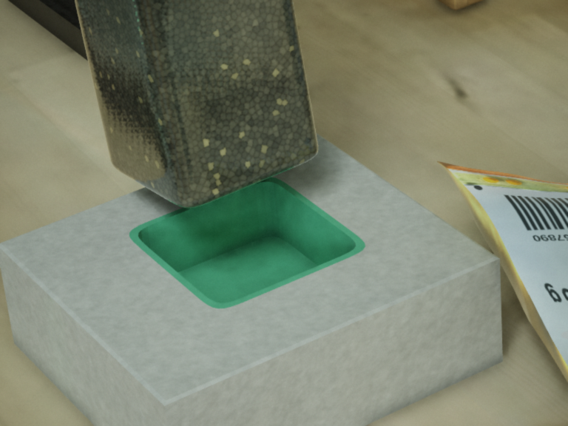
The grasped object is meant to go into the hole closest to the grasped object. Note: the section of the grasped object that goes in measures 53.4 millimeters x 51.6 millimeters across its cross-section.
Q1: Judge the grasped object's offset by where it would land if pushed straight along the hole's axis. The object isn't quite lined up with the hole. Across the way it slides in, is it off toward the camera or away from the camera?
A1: away

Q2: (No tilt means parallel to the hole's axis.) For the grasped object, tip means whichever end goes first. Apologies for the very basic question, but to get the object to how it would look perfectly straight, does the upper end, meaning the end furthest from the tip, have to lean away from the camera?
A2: No

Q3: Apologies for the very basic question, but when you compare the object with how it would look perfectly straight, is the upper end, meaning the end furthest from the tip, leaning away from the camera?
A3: Yes

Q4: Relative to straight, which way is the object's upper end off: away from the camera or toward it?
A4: Its upper end is off away from the camera.

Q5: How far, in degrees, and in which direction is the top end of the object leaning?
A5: 5° to the left

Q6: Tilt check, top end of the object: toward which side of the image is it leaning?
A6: Left

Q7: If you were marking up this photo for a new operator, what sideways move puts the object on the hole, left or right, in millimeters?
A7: Right, 7.0 mm

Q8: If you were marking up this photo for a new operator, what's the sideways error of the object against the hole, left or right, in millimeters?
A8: Left, 7.0 mm
